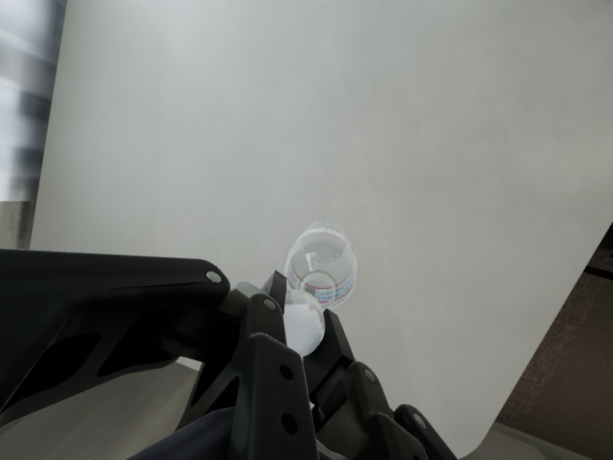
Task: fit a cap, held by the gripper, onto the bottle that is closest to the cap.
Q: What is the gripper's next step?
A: Swing the cap's back end 9° left, pivoting on its leading end. Shift the cap 10.2 mm right and 3.5 mm to the far side. Then push it straight on.
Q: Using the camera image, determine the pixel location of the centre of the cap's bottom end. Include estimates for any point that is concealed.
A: (293, 317)
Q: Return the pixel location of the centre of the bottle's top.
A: (317, 296)
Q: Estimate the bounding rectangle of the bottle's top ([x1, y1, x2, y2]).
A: [299, 279, 334, 312]
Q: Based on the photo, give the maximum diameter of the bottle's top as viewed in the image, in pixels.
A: 36 px
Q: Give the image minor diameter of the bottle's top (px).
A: 33 px
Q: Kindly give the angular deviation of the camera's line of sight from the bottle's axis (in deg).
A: 24°
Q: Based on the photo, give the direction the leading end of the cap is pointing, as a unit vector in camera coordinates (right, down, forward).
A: [-0.06, -0.14, 0.99]
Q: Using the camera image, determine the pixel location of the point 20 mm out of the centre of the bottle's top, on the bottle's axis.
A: (315, 311)
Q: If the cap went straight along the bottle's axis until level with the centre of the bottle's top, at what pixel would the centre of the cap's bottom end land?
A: (302, 287)
